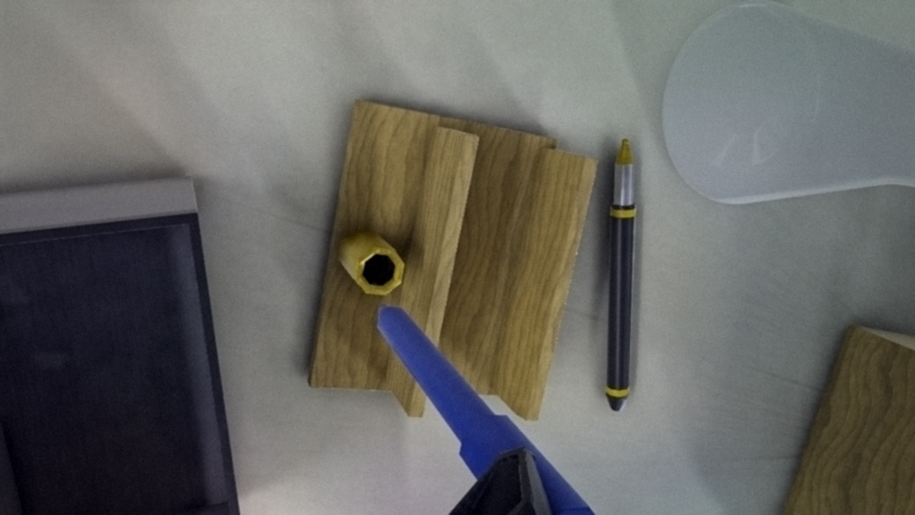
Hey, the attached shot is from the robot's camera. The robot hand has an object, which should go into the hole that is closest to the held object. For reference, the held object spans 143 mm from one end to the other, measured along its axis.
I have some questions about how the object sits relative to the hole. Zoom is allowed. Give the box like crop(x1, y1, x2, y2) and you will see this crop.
crop(300, 220, 440, 360)
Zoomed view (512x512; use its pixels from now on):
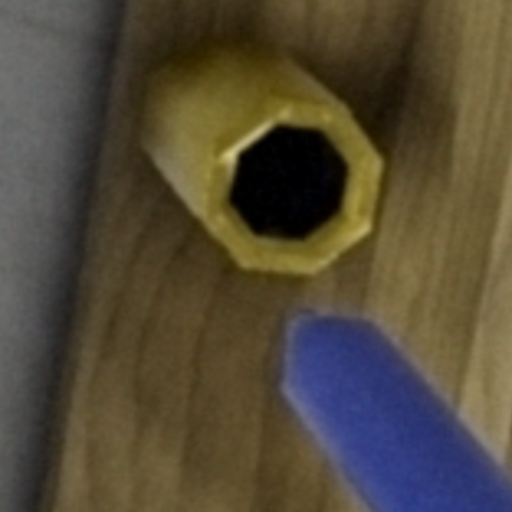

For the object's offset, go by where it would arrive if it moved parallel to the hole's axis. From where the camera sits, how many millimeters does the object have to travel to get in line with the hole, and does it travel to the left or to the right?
2 mm, to the right

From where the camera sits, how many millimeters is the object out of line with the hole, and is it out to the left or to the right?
2 mm, to the left

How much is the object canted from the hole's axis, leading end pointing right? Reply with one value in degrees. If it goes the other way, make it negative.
0.9

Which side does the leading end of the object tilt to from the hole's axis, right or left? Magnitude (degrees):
right, 0.9 degrees

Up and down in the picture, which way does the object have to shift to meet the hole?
Up

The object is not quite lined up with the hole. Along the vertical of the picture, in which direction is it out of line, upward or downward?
Downward
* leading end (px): x=300, y=321
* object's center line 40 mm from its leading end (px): x=422, y=472
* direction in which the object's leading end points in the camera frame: [-0.33, -0.24, 0.91]
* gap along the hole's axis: 9 mm
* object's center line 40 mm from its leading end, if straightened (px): x=430, y=476
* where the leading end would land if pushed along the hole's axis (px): x=275, y=291
